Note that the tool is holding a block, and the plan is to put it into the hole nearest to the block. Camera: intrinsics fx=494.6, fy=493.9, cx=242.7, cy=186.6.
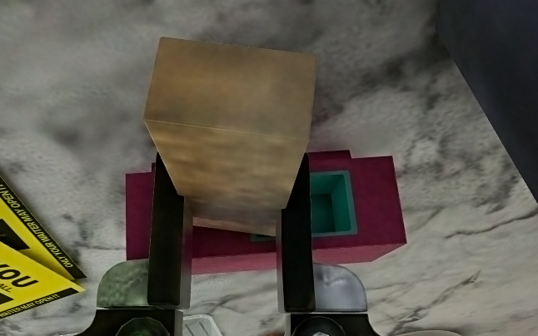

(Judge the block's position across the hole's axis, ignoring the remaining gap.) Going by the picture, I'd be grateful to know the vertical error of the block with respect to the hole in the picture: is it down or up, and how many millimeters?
Down, 1 mm
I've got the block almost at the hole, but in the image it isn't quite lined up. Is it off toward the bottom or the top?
bottom
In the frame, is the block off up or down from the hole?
down
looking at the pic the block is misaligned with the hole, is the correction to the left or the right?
to the right
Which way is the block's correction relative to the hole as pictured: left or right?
Right
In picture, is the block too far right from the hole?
No
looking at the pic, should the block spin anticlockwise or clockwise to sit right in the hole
anticlockwise
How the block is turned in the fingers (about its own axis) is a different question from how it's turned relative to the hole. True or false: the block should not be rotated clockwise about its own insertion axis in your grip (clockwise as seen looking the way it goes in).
True
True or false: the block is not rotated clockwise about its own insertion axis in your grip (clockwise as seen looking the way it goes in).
False
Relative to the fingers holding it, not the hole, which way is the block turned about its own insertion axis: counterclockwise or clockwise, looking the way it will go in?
Clockwise
